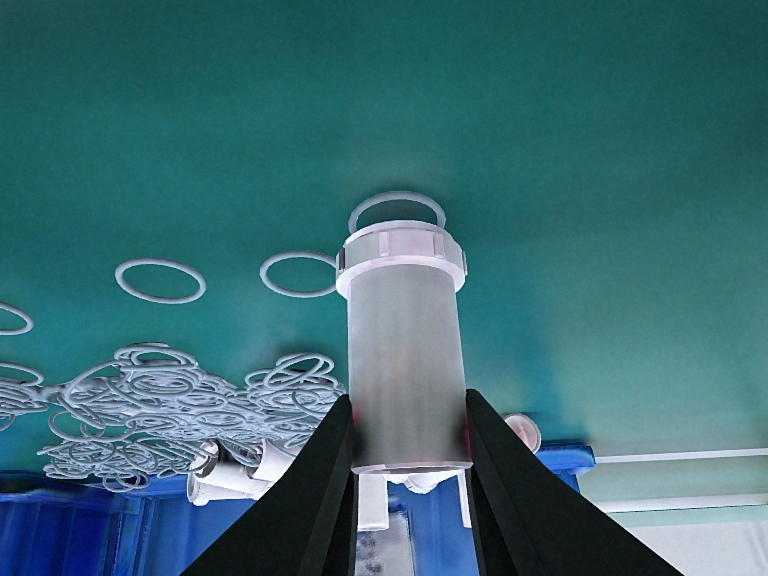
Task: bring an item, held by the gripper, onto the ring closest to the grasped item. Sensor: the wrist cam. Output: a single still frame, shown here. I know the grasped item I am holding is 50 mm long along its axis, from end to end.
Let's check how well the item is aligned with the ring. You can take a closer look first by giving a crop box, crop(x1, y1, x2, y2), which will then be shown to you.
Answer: crop(210, 50, 610, 450)
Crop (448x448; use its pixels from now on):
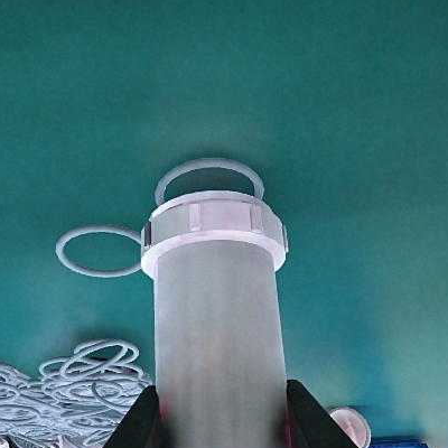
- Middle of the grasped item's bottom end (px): (210, 220)
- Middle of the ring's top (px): (209, 198)
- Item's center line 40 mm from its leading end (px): (222, 411)
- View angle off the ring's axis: 53 degrees
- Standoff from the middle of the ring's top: 7.1 mm
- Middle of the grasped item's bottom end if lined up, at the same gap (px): (211, 225)
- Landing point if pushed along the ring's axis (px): (208, 193)
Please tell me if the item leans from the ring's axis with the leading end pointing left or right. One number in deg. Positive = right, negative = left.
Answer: 0
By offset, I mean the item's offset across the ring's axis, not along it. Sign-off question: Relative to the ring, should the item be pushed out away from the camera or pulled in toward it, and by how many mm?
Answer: Out away from the camera, 1.7 mm
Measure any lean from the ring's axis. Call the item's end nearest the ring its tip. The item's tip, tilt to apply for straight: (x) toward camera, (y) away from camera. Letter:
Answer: y
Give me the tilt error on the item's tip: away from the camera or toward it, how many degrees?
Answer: Toward the camera, 7°
